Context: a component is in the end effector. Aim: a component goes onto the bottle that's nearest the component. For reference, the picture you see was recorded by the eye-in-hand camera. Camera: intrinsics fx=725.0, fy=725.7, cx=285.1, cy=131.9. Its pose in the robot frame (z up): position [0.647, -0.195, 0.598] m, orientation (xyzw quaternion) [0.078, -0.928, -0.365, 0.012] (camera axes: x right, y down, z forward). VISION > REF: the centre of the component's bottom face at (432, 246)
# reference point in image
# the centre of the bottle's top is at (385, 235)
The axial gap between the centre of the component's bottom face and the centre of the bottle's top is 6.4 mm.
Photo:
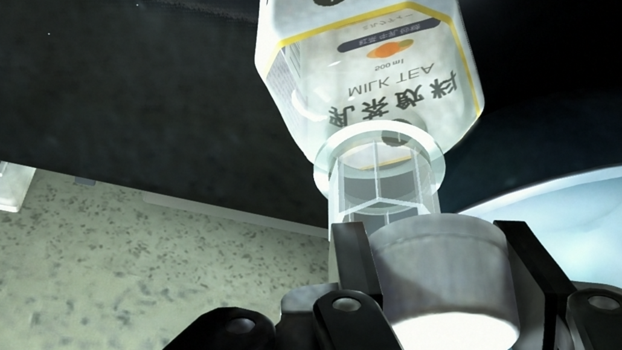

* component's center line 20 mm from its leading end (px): (443, 334)
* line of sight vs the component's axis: 64 degrees
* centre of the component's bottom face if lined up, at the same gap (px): (387, 257)
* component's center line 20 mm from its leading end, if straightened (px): (444, 324)
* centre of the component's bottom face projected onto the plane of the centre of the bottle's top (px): (429, 224)
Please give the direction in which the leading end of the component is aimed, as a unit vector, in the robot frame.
[0.06, -0.20, -0.98]
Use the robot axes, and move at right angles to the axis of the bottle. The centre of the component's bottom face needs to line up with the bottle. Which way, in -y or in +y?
+y
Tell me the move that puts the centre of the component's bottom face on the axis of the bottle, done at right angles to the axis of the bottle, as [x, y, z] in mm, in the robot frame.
[8.9, 5.9, 0.0]
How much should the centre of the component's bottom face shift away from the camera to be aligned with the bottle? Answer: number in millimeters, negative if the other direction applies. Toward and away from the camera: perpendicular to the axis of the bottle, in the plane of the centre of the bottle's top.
2.6
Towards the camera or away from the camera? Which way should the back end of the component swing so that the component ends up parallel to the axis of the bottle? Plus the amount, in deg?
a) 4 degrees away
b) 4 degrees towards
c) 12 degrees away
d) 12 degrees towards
d
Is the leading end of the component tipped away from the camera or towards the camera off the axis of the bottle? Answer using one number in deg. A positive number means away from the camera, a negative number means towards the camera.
-12
